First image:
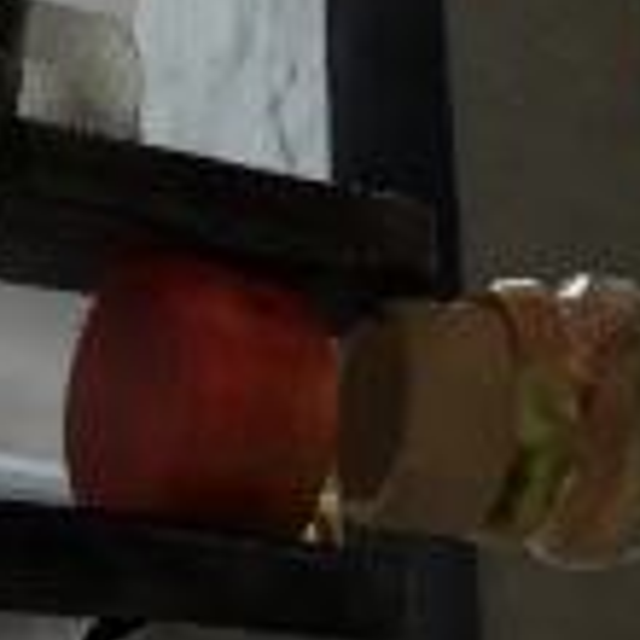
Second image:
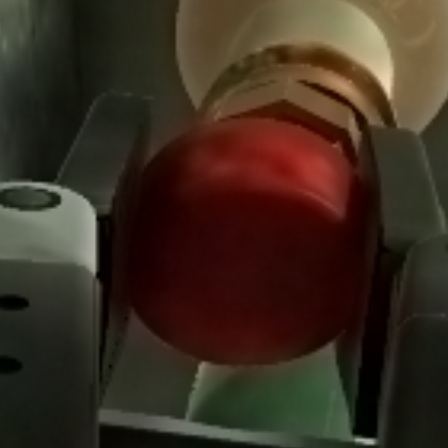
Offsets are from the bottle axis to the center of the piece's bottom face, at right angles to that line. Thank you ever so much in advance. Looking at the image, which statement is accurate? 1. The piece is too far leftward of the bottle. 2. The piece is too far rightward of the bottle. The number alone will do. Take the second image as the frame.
1
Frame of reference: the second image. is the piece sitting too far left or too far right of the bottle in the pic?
too far left
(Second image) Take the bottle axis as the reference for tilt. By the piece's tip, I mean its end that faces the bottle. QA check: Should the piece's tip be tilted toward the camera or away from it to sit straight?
The tip should be tilted 13° away from the camera.
